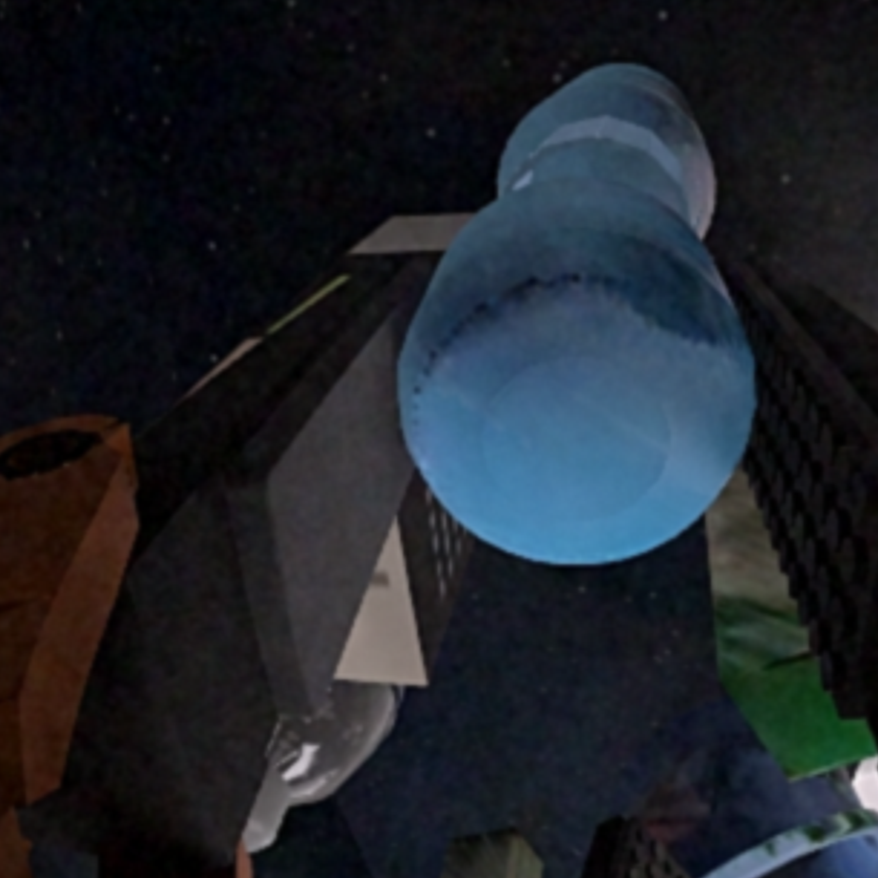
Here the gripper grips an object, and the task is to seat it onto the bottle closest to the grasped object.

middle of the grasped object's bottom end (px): (577, 321)
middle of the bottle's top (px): (593, 234)
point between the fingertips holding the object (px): (576, 333)
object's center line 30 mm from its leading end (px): (576, 431)
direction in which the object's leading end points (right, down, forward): [0.00, -0.50, 0.86]

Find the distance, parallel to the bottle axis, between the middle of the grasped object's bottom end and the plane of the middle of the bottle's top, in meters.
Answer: Hard to tell from nearly end-on: about 0.0230 to 0.0380 m. A look from the side would help.
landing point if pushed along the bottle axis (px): (593, 257)
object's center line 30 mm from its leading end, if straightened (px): (550, 426)
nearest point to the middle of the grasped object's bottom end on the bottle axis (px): (576, 293)

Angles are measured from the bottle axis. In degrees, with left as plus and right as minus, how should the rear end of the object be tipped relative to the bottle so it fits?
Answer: +5°

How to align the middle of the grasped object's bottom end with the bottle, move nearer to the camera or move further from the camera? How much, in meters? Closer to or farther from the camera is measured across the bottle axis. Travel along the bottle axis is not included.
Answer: nearer, 0.0037 m
